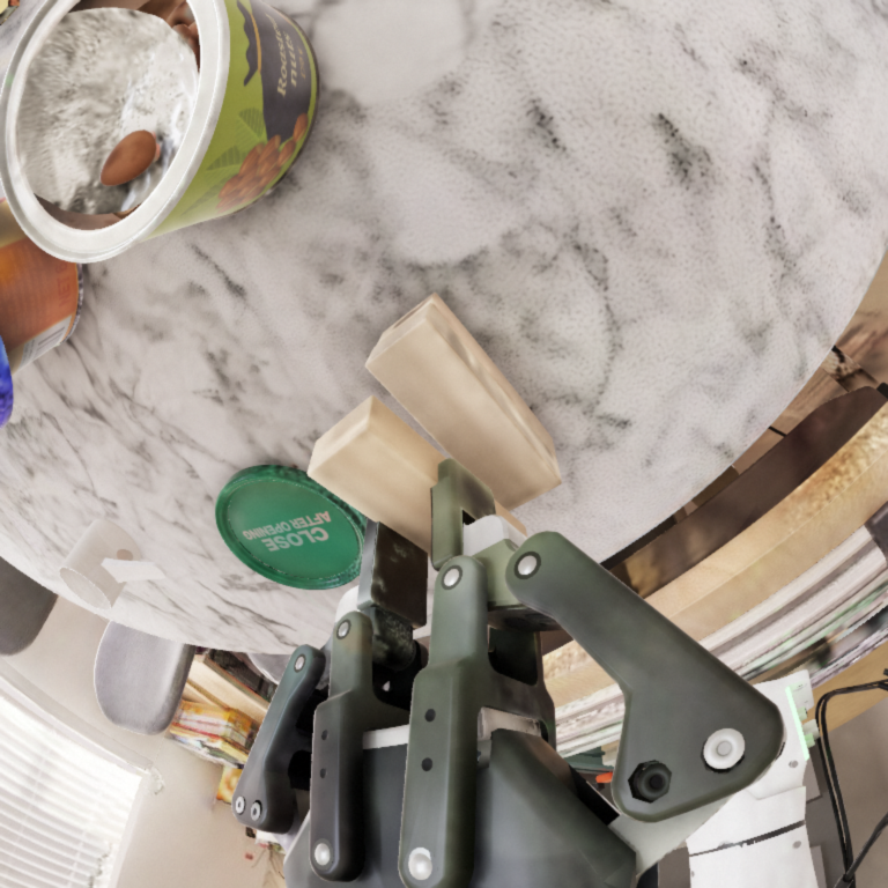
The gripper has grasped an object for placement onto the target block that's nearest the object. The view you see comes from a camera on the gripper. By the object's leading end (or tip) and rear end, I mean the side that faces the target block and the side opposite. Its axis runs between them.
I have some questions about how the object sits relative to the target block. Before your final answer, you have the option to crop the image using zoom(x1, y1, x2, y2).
zoom(190, 210, 680, 700)
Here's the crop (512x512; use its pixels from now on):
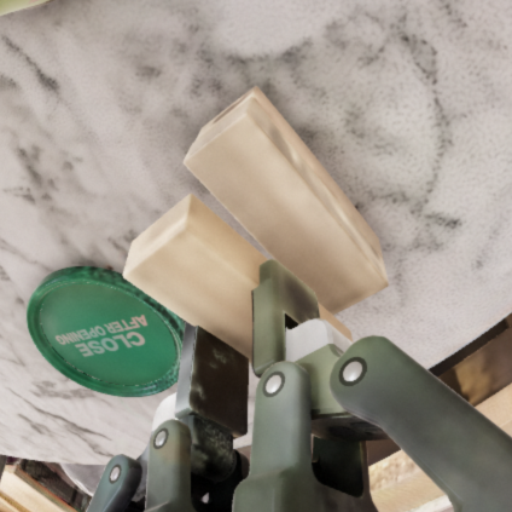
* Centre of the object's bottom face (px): [251, 291]
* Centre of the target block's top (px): [294, 229]
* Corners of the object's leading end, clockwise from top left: [131, 241], [191, 190], [351, 330], [294, 360]
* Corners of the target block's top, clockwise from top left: [179, 162], [246, 110], [391, 286], [328, 319]
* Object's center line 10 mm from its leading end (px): [252, 315]
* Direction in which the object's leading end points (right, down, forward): [-0.04, -0.64, 0.77]

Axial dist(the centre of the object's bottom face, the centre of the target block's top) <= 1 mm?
No
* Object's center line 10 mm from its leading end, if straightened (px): [248, 313]
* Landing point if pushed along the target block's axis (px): [255, 267]

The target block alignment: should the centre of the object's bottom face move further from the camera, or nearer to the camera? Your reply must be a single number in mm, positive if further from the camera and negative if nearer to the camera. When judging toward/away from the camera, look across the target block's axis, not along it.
-16

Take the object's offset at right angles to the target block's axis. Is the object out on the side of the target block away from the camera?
Yes

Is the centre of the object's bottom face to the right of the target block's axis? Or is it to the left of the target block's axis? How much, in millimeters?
11 mm left

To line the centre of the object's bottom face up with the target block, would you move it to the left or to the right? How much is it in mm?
11 mm right

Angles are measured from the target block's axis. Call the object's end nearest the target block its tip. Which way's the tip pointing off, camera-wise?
Toward the camera.

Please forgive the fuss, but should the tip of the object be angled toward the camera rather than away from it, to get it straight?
No

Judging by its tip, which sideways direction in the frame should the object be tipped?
Right

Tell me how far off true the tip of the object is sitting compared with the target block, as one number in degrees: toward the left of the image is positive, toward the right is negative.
6°

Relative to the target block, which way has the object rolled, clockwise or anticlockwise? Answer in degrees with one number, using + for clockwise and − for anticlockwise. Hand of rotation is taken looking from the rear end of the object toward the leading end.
-1
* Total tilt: 7 deg
